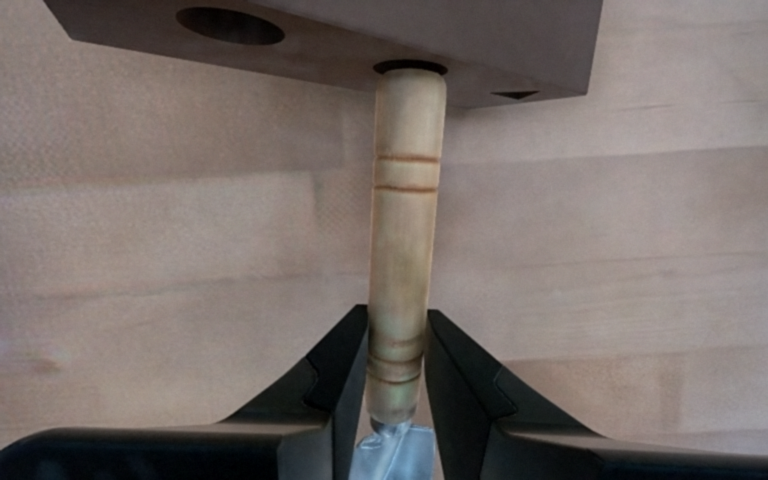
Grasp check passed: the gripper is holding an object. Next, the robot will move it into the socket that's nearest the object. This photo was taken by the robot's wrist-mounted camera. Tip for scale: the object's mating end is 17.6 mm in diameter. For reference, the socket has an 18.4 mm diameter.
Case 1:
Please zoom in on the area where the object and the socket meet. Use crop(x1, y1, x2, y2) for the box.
crop(210, 10, 560, 360)
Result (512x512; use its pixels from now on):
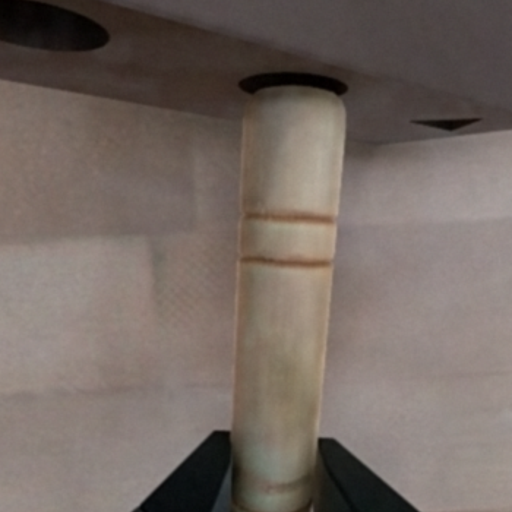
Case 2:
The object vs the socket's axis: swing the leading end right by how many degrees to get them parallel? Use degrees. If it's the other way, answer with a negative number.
1
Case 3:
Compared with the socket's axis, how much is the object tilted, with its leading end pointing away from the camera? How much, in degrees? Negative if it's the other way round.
-2
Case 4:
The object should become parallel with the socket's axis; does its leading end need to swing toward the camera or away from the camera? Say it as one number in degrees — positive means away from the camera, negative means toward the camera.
2
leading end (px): (295, 91)
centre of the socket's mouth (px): (292, 88)
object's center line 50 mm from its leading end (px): (279, 376)
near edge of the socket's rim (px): (293, 72)
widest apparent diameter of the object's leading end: 92 px
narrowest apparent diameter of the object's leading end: 20 px
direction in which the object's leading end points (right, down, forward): [0.04, -0.97, -0.25]
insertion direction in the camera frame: [0.05, -0.97, -0.22]
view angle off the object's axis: 79°
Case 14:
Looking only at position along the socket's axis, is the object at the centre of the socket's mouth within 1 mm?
yes
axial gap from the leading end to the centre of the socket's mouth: 0.5 mm
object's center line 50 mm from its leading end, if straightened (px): (276, 378)
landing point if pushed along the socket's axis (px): (295, 88)
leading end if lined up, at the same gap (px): (292, 90)
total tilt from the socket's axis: 2°
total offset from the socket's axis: 0.5 mm
